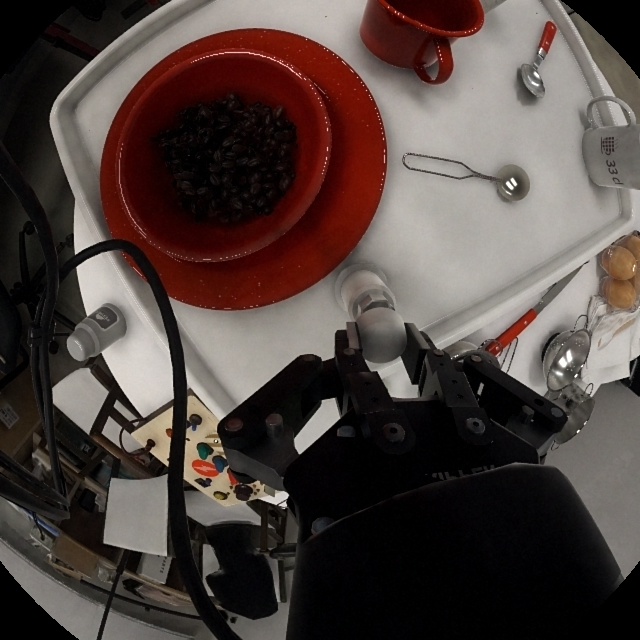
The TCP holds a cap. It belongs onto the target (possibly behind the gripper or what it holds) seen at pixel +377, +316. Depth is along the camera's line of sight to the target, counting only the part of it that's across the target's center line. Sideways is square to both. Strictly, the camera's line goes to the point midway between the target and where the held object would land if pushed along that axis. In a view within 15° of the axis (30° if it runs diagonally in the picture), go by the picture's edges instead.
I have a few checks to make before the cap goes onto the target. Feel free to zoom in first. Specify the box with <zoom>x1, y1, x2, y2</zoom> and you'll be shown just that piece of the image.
<zoom>320, 270, 420, 370</zoom>
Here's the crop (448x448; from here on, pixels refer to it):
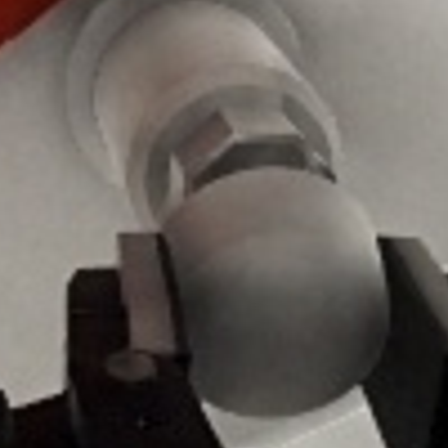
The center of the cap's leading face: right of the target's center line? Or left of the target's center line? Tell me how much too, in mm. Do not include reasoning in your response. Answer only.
Left, 3.8 mm
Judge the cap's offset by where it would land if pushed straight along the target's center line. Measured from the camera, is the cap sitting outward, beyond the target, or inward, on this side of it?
Inward
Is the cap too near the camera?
Yes
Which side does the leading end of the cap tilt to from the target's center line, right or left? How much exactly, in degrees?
Right, 9 deg
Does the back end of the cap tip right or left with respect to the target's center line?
Left
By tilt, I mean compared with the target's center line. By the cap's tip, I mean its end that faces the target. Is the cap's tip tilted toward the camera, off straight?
Yes.
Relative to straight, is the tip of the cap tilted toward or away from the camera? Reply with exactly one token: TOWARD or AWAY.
TOWARD
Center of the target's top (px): (258, 207)
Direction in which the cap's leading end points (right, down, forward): [0.04, -0.53, 0.85]
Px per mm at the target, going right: 6.4
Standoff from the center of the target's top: 24.8 mm
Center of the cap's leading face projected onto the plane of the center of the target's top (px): (227, 202)
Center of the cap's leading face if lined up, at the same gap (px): (298, 274)
